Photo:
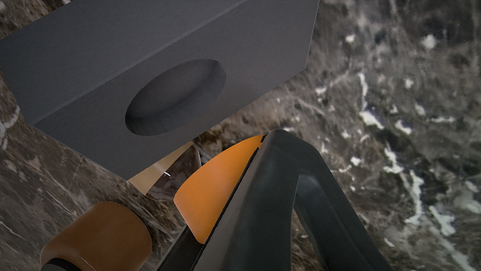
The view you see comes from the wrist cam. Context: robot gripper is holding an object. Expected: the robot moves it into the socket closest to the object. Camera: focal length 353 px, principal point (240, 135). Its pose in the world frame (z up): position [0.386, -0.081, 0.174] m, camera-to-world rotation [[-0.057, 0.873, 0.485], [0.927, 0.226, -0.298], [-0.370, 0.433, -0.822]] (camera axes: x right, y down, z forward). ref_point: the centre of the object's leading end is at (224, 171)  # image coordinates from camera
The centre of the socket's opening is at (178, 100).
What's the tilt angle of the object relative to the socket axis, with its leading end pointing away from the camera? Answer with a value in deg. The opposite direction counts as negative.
0
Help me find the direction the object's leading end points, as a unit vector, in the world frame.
[-0.49, -0.79, -0.38]
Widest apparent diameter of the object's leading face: 116 px
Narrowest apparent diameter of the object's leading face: 30 px
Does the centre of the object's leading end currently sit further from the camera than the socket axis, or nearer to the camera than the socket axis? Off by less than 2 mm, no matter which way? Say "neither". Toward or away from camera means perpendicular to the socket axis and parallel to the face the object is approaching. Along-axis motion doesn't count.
Nearer
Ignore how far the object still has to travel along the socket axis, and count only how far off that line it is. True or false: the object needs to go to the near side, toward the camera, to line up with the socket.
False
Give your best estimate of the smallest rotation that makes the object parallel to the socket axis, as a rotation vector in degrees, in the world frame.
[1, 0, -1]
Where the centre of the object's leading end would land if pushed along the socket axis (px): (174, 94)
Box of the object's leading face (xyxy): [174, 134, 270, 204]
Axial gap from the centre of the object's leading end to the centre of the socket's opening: 29.7 mm
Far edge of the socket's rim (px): (191, 120)
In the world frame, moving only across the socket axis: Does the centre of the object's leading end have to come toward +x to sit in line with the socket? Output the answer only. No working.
Yes
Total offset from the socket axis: 4.7 mm
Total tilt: 1 deg
